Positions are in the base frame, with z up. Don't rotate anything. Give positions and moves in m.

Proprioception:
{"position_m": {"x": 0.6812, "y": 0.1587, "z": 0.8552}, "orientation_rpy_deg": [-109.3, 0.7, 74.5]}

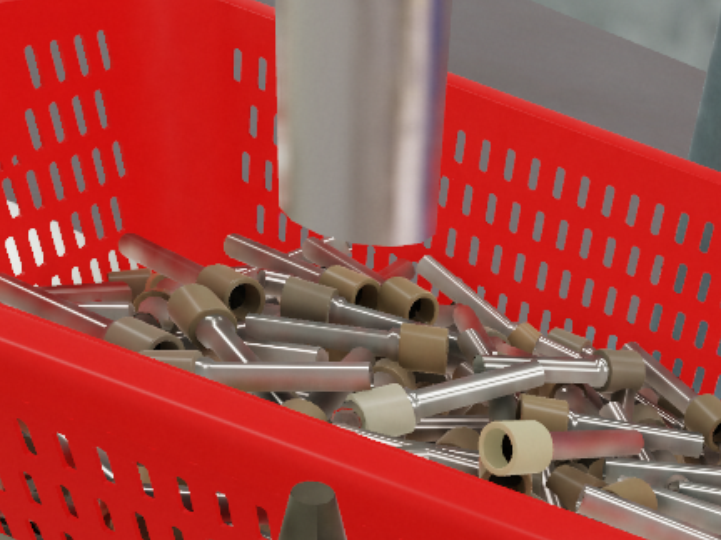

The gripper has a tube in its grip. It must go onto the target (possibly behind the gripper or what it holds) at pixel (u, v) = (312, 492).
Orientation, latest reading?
[-109.3, 0.7, 74.5]
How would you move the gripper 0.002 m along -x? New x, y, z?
{"x": 0.6792, "y": 0.1587, "z": 0.8552}
